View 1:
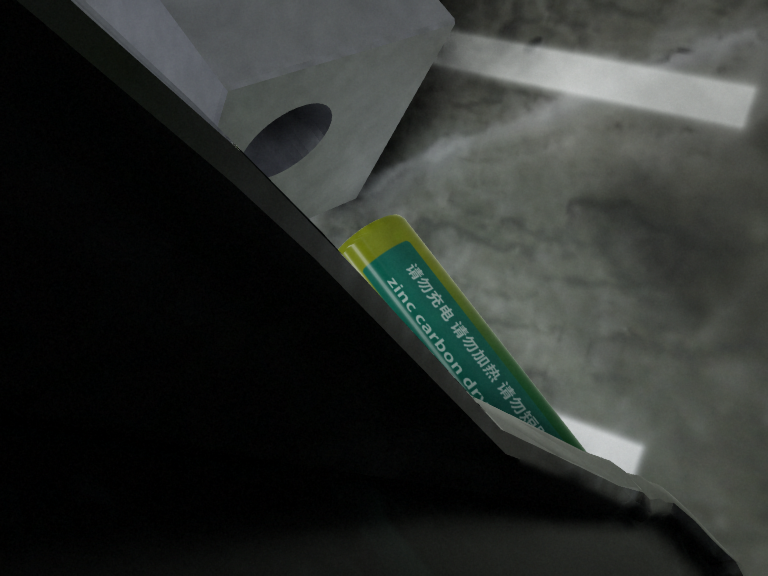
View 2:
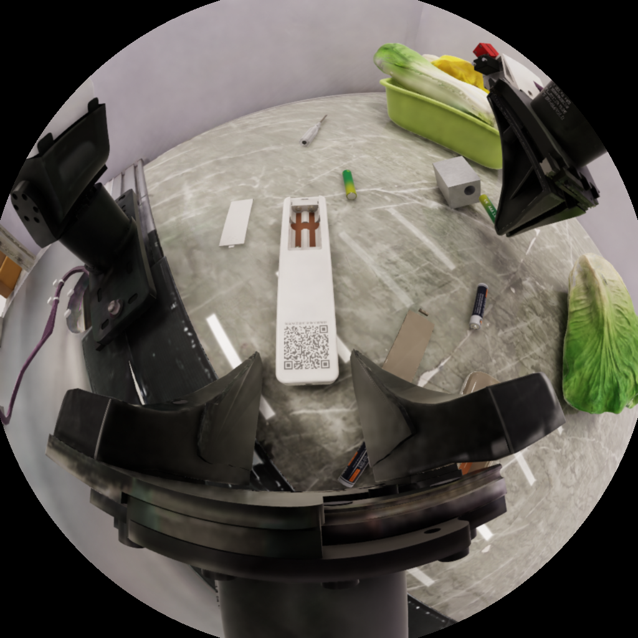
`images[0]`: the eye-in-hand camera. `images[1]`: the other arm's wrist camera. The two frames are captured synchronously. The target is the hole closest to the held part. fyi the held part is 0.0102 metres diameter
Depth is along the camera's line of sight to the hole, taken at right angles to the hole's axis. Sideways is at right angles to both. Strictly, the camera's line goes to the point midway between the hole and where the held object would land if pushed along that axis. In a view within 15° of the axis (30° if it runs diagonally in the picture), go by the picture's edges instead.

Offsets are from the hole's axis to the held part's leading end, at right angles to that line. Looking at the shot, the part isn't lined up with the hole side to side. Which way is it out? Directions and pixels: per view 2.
Right
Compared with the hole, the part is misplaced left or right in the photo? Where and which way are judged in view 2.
Right
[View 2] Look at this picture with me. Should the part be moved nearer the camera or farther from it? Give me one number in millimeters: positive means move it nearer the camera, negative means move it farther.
-1 mm
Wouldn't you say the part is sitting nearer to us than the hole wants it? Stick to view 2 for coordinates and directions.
Yes
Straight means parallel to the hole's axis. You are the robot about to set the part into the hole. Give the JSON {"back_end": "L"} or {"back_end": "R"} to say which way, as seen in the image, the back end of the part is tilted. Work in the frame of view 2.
{"back_end": "R"}
